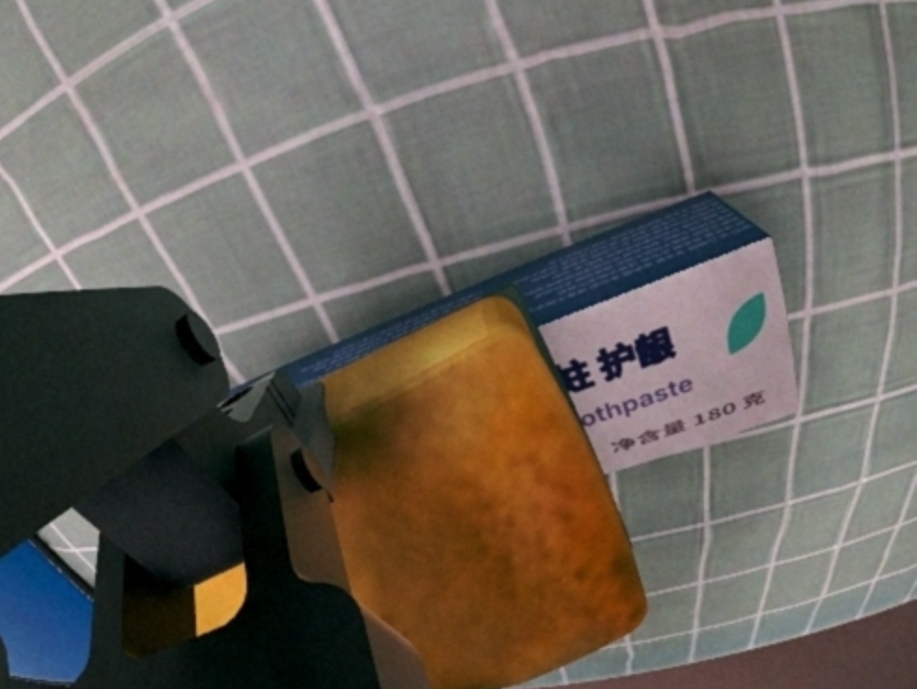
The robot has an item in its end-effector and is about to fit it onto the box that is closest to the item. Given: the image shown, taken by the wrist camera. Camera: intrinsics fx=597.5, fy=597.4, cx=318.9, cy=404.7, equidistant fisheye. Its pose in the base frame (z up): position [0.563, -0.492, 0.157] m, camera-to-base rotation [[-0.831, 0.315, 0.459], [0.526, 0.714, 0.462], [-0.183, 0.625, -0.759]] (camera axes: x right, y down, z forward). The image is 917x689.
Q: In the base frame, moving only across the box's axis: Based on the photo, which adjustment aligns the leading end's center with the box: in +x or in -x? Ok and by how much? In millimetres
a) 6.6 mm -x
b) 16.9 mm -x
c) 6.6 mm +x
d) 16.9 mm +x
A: c

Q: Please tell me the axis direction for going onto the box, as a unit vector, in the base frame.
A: [0.00, 0.00, -1.00]

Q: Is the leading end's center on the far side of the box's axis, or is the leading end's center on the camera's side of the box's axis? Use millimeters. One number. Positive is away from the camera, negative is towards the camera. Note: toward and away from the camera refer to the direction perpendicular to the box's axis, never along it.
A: -14.3

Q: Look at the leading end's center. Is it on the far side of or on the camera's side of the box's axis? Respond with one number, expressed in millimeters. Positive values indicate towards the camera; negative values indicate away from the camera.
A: 14.3

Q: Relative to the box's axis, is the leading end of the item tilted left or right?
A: right

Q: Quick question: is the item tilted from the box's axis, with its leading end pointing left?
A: no

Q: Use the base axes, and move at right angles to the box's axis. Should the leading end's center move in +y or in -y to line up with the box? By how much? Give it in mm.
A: 12.8 mm +y

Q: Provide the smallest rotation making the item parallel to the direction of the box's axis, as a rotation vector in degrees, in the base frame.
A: [-14, 4, 0]

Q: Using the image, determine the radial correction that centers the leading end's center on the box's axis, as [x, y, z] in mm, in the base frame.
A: [6.6, 12.8, 0.0]

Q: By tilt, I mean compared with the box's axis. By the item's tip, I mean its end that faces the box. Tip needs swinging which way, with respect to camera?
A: Toward the camera.

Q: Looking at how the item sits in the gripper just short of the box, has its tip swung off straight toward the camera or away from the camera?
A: Its tip has swung 14.0° away from the camera.
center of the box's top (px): (389, 470)
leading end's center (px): (376, 510)
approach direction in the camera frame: [0.18, -0.62, 0.76]
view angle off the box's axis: 45.4°
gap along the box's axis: 27.2 mm
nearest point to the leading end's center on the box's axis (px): (377, 549)
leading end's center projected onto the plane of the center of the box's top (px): (388, 430)
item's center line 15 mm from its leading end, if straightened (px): (368, 563)
